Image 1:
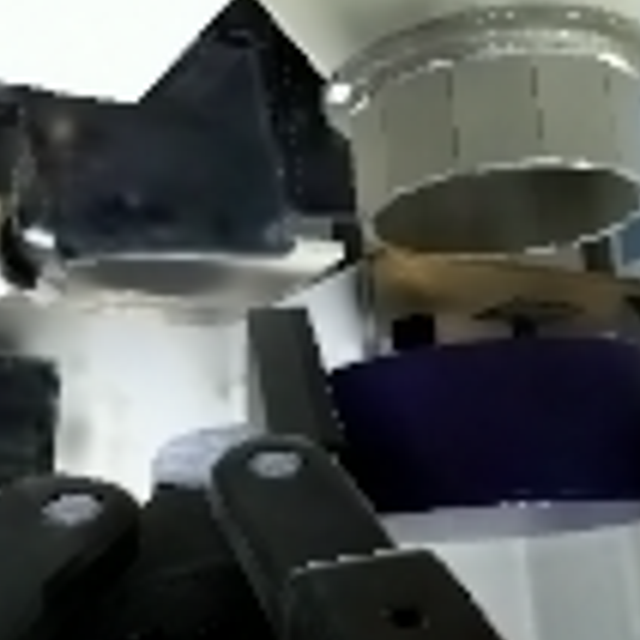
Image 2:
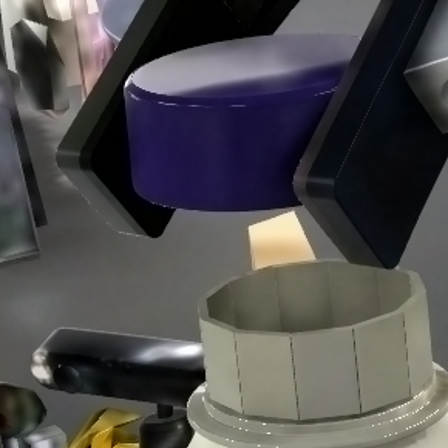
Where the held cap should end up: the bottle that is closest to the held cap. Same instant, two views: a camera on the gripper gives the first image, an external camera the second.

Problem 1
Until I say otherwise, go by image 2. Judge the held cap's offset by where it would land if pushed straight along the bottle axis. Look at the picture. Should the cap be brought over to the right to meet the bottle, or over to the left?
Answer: right
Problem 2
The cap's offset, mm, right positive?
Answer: -4 mm
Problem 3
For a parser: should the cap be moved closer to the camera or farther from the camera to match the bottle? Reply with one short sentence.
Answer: It should be moved closer to the camera.
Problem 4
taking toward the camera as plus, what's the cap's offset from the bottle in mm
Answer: -3 mm
